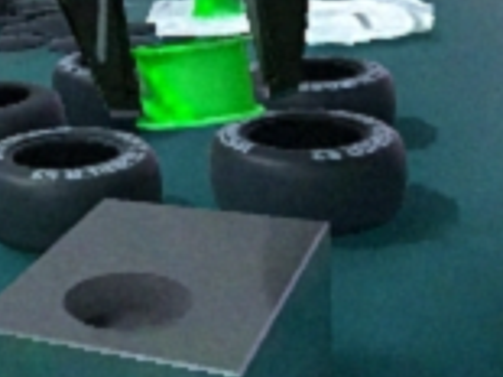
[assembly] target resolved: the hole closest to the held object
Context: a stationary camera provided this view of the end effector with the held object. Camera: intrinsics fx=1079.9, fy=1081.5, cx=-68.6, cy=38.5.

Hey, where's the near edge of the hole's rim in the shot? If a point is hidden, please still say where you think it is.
(126, 330)

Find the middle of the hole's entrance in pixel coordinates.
(127, 299)

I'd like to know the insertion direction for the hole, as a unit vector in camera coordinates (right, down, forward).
[0.10, 0.97, 0.20]

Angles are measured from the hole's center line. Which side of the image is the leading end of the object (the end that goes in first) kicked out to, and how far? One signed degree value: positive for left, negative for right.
-4°

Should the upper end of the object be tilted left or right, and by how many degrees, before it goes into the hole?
Right, 4 degrees

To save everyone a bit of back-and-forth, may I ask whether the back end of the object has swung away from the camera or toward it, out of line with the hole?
Away

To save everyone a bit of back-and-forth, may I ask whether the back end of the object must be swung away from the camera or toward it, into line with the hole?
Toward

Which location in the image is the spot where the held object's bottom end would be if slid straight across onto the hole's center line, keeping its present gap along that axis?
(115, 123)

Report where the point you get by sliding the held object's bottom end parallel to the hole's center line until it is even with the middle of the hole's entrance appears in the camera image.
(208, 296)
